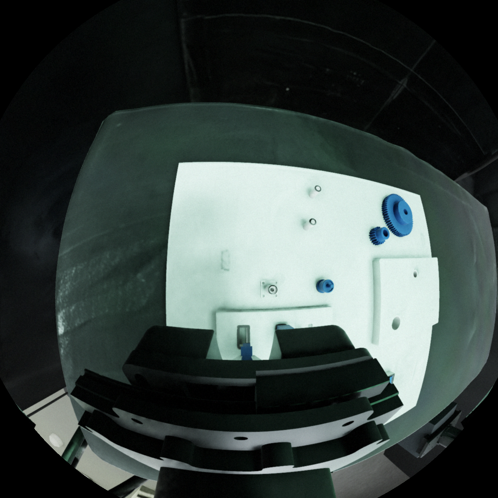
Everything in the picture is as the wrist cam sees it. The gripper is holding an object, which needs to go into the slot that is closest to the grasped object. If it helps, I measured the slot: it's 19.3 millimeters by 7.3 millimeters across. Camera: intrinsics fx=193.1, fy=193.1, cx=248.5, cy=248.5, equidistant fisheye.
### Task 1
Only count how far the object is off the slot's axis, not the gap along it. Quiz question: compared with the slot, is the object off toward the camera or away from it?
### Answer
Away from it
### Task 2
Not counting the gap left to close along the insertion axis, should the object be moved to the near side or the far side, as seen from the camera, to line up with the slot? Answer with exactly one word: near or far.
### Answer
near
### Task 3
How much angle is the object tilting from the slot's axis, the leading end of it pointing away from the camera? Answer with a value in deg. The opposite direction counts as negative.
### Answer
-7
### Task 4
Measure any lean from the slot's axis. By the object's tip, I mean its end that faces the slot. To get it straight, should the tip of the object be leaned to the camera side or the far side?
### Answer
Lean it 7° to the far side.
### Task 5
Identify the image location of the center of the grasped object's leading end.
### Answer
(246, 351)
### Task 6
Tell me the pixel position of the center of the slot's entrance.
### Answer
(243, 337)
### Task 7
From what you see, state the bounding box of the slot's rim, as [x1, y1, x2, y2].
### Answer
[239, 327, 247, 347]
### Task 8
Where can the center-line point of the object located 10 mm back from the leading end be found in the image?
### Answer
(246, 356)
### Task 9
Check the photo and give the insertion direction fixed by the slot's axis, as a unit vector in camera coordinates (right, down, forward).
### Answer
[-0.10, 0.18, 0.98]
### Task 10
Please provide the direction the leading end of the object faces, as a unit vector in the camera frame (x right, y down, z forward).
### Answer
[-0.01, 0.04, 1.00]
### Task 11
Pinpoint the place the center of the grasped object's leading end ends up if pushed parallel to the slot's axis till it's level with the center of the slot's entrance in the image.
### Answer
(246, 348)
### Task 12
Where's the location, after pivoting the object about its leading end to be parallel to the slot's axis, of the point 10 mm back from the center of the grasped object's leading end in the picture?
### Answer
(247, 355)
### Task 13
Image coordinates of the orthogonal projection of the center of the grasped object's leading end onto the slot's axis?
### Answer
(244, 339)
